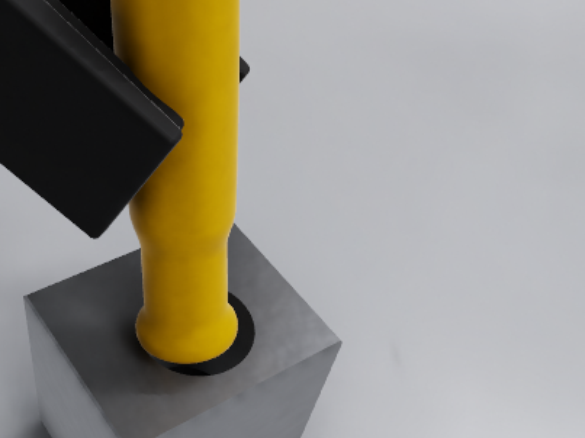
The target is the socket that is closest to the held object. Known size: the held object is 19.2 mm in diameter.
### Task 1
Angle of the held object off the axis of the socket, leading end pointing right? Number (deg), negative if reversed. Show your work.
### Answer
Leading end at x=186, y=334
50 mm back along its center line: x=177, y=71
If it were straight, that would be at x=219, y=116
The difference has a component of 51.0 px left
At about 7.02 px/mm, that's 51.0 / 7.02 = 7.3 mm
Its upper end leans asin(7.3 / 50) = 8° that way, so its leading end points right
Final answer: 8

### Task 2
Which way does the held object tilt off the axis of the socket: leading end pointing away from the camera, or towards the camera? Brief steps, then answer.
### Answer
If it were straight, the held object would be seen about 37° from end-on
It's seen about 51° from end-on
Its upper end leans 51 - 37 = 14° away from the camera, so its leading end points towards the camera
Final answer: Towards

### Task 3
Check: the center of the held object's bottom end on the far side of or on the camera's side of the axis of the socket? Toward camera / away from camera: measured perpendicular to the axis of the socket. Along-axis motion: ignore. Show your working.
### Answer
Leading end at x=186, y=334, socket at x=196, y=326
Gap along the axis ≈ 2.4 mm
Pushed straight in, it lands at x=185, y=341
Its miss has a component of 16.4 px towards the camera
Scale that way ≈ 4.08 px/mm
Offset = 16.4 / 4.08 = 4.0 mm
Final answer: Camera's side

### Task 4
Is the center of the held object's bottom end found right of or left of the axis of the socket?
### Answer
Left
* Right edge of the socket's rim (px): x=254, y=335
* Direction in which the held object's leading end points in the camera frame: [0.04, 0.76, 0.65]
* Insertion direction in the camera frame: [-0.08, 0.57, 0.82]
